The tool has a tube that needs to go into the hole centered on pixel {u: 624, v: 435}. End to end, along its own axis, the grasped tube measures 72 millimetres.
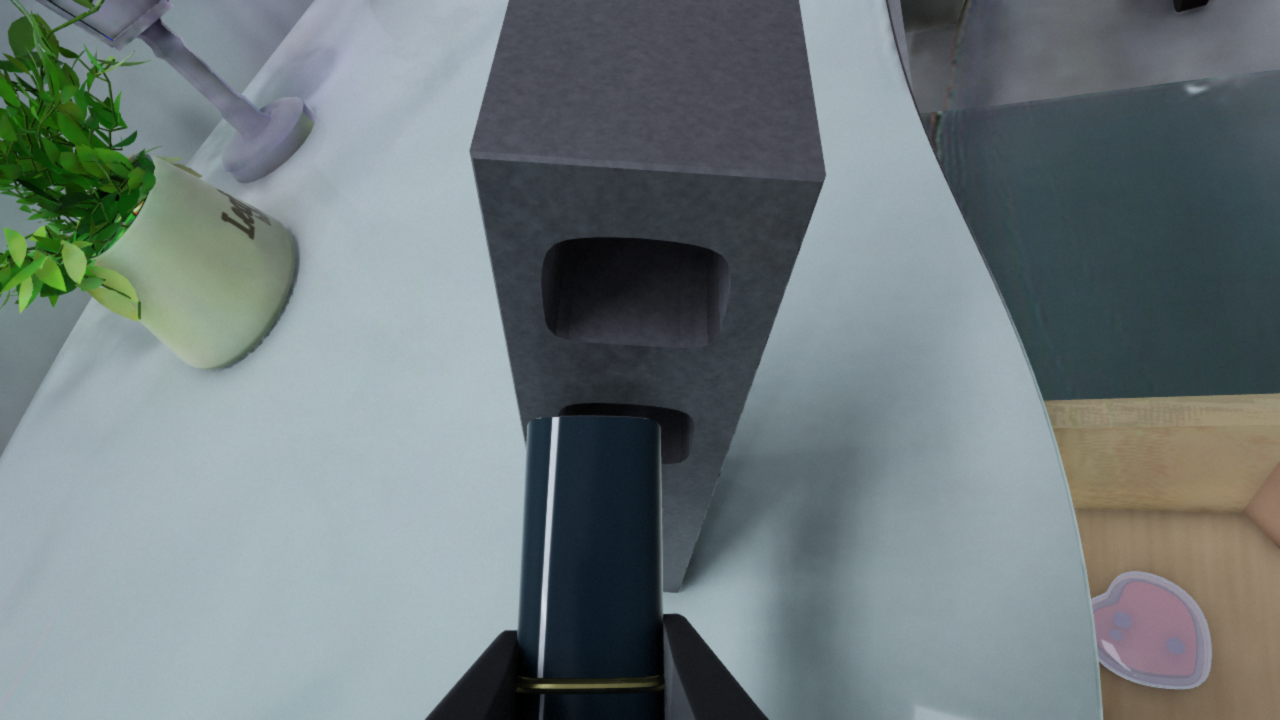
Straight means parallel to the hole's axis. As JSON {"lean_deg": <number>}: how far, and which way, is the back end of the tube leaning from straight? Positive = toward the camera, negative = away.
{"lean_deg": -14}
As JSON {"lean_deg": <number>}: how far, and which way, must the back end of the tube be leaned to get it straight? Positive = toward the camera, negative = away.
{"lean_deg": 14}
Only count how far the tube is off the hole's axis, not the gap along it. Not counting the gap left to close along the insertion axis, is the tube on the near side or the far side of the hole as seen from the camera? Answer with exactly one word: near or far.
near
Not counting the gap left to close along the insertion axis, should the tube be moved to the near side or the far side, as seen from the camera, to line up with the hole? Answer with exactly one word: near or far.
far
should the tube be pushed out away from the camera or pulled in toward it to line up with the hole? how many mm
pushed out away from the camera, 13.3 mm
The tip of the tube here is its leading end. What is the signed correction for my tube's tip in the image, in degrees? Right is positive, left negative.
4°
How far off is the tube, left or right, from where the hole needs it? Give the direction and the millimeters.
5.3 mm left
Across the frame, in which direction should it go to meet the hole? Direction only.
right
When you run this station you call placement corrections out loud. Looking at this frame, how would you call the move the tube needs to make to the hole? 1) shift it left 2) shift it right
2
